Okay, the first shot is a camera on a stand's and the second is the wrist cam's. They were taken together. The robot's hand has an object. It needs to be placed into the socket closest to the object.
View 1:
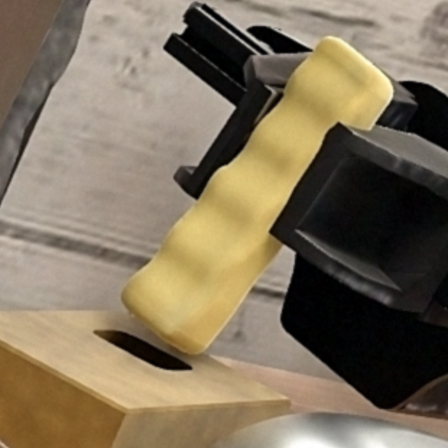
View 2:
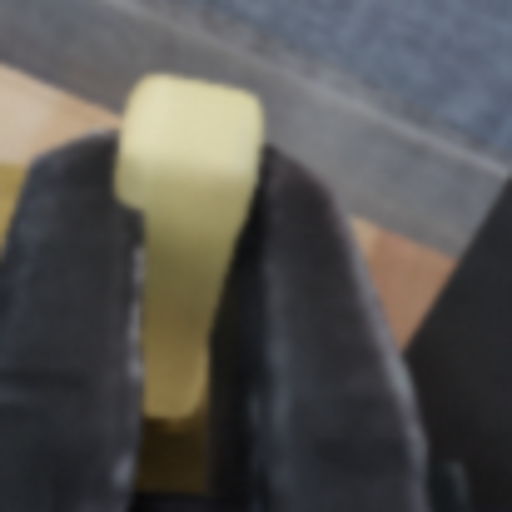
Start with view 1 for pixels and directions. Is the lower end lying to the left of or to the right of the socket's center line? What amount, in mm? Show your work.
Lower end at (155, 331), socket at (143, 350)
Gap along the axis ≈ 3.5 mm
Pushed straight in, it lands at (146, 350)
Its miss has a component of 3.8 px to the right
Scale that way ≈ 6.3 px/mm
Offset = 3.8 / 6.3 = 0.6 mm
Answer: 0.6 mm right
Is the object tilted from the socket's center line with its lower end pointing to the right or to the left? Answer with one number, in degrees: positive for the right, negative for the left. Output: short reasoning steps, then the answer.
Lower end at (155, 331)
50 mm back along its center line: (346, 80)
If it were straight, that would be at (277, 42)
The difference has a component of 78.8 px to the right
At about 6.34 px/mm, that's 78.8 / 6.34 = 12.4 mm
Its top leans asin(12.4 / 50) = 14° that way, so its lower end points to the left
Answer: -14
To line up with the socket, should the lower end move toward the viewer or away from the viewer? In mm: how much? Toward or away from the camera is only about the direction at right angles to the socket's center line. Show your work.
View 1: lower end at (155, 331), socket at (143, 350)
View 2: lower end at (144, 380), socket at (139, 391)
Let g be the gap along the axis, d the offset away from view 1's camera, and s the offset to the right in view 1
s ≈ 0.6 mm
In view 1 it looks 3.5 mm out along the axis: 0.98 g + 0.2 d = 3.5
In view 2 it looks 0.1 mm across the axis (right is positive): 0.73 d - 0.69 s = 0.1
Solving: g = 3.4 mm, d = 0.7 mm
Answer: 0.7 mm toward
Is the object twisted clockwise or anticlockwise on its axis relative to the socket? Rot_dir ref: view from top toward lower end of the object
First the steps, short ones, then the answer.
Across its lower end, its midline runs from (127, 307) to (182, 354)
Matched to the socket, that would run from (124, 306) to (185, 356)
So it's rolled about 10° clockwise
Answer: clockwise
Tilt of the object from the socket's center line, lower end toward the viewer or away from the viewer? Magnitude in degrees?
6 deg toward
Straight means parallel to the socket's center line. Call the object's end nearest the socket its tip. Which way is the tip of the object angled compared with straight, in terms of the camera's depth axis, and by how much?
Toward the camera, 6°
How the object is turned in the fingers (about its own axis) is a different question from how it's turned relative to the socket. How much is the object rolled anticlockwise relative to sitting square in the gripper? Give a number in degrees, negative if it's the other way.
-6
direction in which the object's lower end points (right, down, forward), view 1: [-0.61, 0.80, 0.02]
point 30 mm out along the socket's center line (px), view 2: (208, 233)
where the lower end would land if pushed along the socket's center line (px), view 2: (137, 396)
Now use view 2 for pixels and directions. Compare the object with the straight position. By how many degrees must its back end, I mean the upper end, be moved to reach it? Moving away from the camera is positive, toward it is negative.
+15°
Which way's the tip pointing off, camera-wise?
Away from the camera.
